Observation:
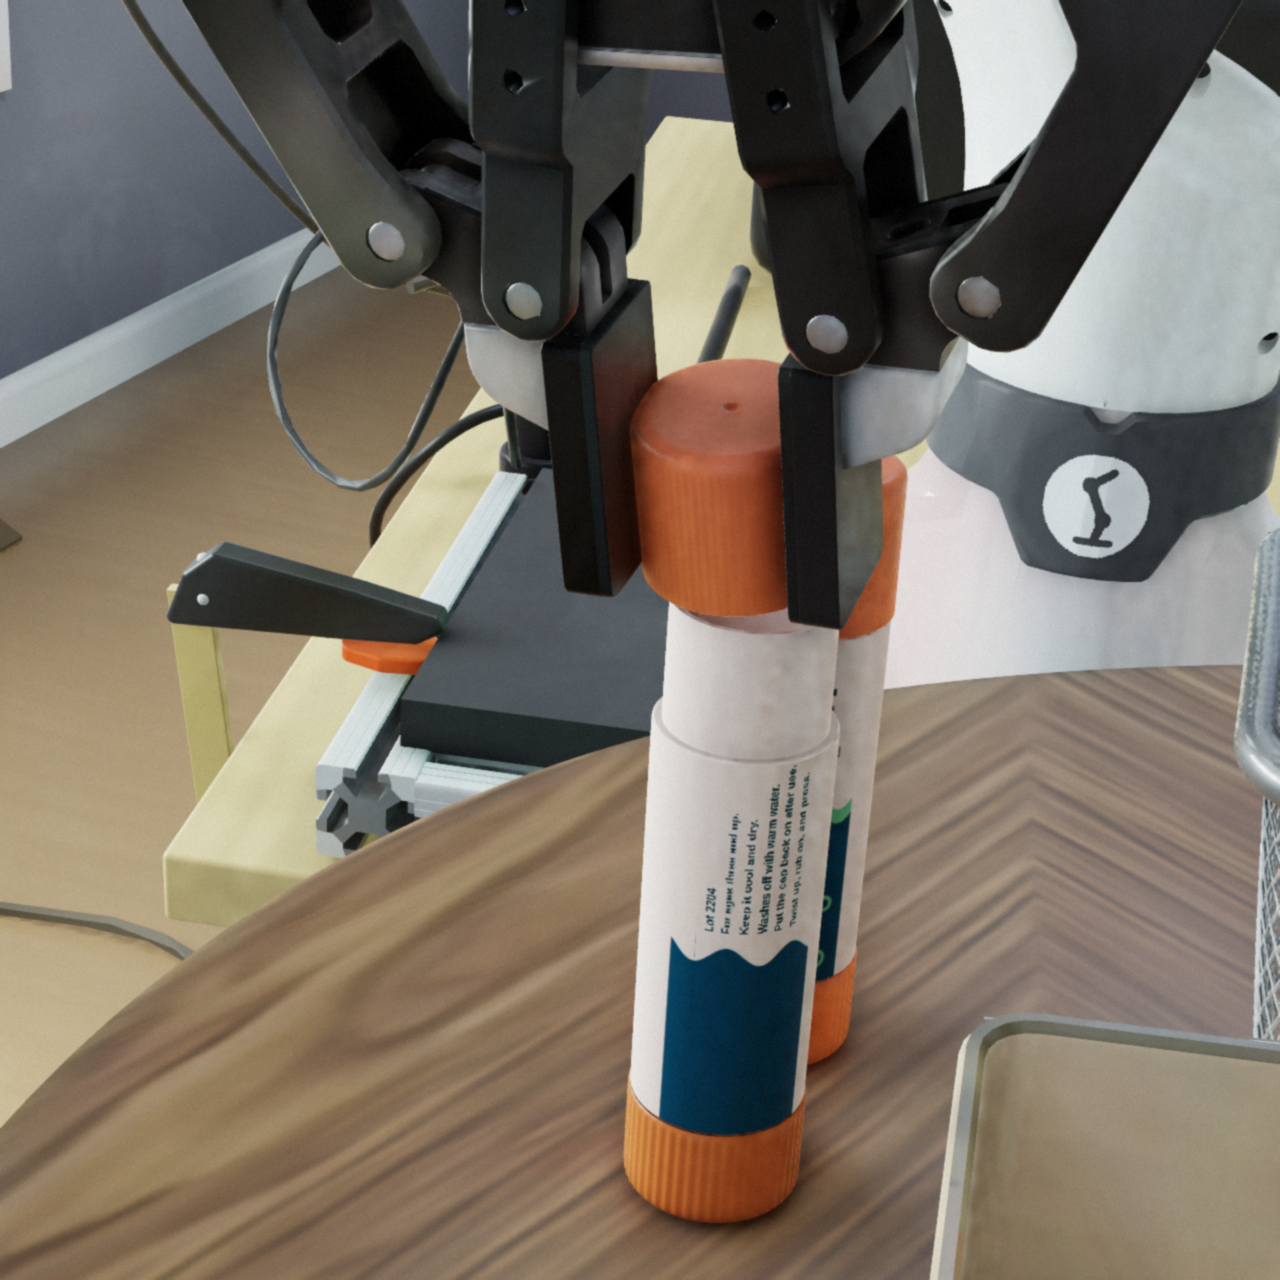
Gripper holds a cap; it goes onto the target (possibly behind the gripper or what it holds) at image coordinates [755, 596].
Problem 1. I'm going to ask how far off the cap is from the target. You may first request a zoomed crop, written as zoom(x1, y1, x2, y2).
zoom(480, 310, 920, 750)
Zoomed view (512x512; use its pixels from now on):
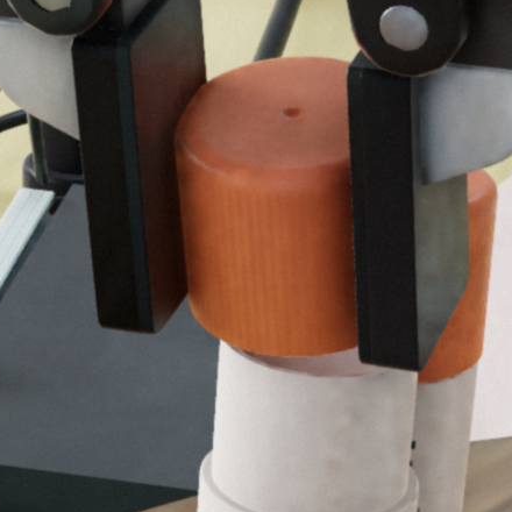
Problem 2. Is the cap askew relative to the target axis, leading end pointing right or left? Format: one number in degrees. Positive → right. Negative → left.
6.9
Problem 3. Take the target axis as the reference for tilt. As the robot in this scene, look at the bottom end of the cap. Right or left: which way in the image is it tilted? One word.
right
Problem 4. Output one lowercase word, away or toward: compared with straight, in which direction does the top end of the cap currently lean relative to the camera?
toward
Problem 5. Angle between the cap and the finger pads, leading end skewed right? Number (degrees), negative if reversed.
-0.6
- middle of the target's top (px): (320, 333)
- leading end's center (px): (304, 288)
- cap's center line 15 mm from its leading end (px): (297, 182)
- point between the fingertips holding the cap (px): (286, 306)
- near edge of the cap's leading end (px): (301, 358)
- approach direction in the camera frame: [-0.05, 0.90, 0.43]
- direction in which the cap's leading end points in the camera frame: [0.08, 0.80, 0.60]
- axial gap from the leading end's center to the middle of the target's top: 5.7 mm
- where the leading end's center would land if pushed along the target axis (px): (301, 332)
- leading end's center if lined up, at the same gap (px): (324, 289)
